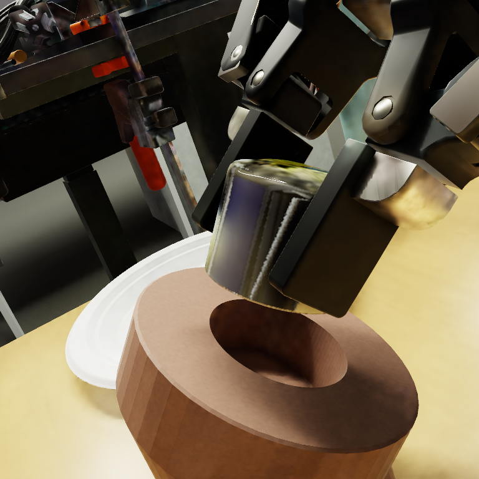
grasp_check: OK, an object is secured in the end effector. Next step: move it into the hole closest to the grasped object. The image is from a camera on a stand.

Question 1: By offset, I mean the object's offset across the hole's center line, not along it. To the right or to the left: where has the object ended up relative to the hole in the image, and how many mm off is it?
To the left, 7 mm
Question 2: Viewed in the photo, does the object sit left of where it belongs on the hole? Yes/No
Yes
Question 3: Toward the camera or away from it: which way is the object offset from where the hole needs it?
Toward
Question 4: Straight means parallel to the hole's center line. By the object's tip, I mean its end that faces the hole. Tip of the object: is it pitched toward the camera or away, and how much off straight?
Toward, 6°
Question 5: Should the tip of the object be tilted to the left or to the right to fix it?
The tip should be tilted to the left.
